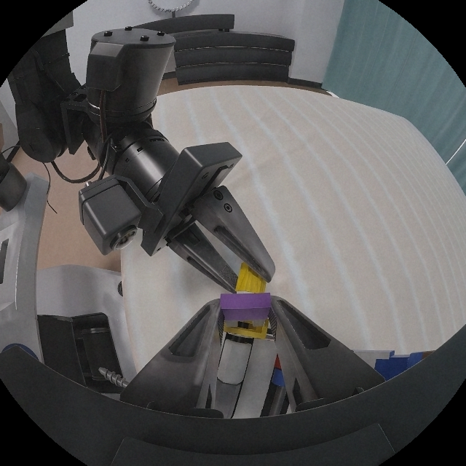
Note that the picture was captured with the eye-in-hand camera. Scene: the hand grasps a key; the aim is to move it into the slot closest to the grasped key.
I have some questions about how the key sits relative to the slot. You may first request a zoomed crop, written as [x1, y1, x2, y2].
[190, 270, 290, 370]
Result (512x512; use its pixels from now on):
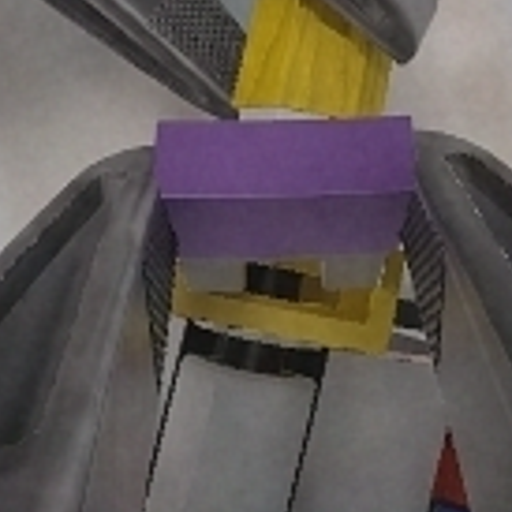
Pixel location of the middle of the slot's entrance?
(281, 283)
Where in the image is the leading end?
(282, 283)
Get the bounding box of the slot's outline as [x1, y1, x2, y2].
[184, 241, 376, 323]
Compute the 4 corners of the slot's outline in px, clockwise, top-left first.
(195, 241), (376, 278), (366, 323), (184, 286)
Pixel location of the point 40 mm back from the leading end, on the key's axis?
(284, 167)
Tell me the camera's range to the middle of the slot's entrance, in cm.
13.3 cm
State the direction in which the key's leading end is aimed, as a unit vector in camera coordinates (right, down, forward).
[0.05, 0.69, 0.72]
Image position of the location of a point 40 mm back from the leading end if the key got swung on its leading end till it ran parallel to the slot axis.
(330, 296)
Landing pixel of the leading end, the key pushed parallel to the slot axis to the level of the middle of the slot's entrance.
(280, 283)
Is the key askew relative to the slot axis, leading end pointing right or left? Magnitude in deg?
right, 5°
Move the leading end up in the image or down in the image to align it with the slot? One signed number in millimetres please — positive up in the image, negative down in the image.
0
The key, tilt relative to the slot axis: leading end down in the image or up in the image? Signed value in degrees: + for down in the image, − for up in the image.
18
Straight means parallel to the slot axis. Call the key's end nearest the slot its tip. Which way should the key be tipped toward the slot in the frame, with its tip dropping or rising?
rising
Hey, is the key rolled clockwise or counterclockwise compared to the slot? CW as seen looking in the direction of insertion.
counterclockwise
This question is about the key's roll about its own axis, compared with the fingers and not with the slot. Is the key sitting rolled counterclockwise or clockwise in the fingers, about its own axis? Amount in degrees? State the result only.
clockwise, 2°
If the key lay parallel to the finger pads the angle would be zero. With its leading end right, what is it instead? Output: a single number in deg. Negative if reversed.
0
